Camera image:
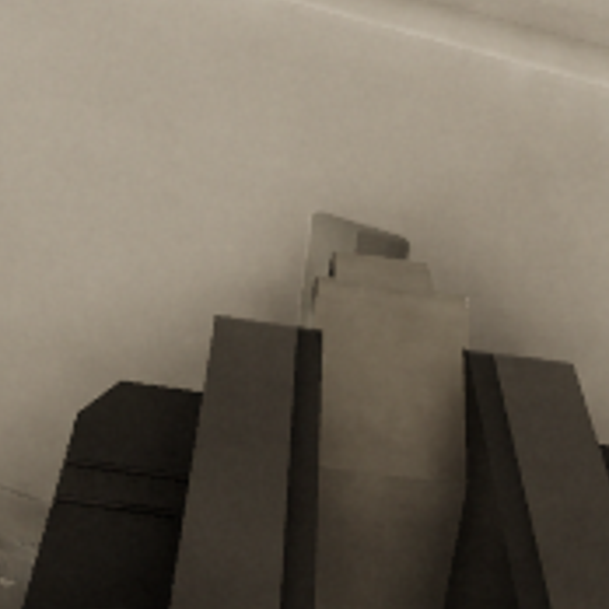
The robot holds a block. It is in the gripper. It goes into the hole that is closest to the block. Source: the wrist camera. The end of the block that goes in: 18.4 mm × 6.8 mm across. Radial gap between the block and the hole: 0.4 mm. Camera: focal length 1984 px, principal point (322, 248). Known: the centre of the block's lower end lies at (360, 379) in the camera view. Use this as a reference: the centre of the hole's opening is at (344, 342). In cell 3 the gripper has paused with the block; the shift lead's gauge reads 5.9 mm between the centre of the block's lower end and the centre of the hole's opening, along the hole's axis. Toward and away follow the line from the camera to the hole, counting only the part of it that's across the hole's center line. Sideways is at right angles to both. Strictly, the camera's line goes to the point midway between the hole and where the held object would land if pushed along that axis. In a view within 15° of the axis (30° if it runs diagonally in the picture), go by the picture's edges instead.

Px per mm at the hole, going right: 13.6
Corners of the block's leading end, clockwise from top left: (332, 250), (429, 263), (388, 502), (294, 490)
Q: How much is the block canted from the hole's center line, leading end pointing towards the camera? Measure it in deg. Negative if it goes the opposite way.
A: -20.3
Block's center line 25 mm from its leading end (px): (375, 545)
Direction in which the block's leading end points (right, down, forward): [-0.02, -0.33, 0.94]
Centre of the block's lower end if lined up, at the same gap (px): (310, 377)
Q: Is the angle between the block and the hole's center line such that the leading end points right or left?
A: Left
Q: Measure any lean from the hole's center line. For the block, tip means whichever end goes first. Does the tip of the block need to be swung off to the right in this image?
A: Yes.
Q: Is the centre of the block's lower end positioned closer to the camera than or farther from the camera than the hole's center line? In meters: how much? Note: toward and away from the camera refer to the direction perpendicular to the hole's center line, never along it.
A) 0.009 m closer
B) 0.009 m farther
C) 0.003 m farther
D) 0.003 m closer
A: D
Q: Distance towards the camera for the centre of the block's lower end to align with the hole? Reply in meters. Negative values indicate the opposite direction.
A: -0.003
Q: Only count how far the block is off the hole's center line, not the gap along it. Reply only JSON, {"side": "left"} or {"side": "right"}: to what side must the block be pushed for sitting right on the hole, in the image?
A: {"side": "left"}
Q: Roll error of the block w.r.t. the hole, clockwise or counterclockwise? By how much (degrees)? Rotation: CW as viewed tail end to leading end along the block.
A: Clockwise, 0.1°
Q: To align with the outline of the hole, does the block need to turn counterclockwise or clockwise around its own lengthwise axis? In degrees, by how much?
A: Counterclockwise, 0.1°
